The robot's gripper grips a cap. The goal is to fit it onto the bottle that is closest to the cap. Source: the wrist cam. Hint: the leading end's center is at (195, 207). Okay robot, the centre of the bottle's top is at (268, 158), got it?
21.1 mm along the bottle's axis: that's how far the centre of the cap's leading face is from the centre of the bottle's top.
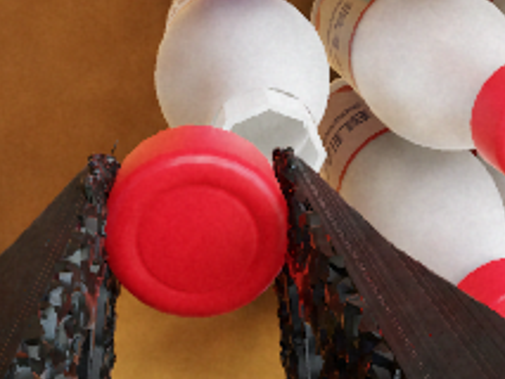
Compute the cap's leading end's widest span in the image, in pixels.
172

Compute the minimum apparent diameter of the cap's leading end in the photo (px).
157

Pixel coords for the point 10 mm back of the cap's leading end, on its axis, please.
(196, 231)

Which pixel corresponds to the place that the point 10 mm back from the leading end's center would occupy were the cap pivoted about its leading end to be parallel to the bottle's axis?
(196, 236)

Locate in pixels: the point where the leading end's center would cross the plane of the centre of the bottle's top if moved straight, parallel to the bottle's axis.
(194, 159)

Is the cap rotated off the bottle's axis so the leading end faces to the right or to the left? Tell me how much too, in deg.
1° left

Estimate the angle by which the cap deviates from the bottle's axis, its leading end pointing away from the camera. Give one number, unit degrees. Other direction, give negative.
6

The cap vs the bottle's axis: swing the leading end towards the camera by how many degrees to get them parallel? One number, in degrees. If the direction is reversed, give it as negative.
6
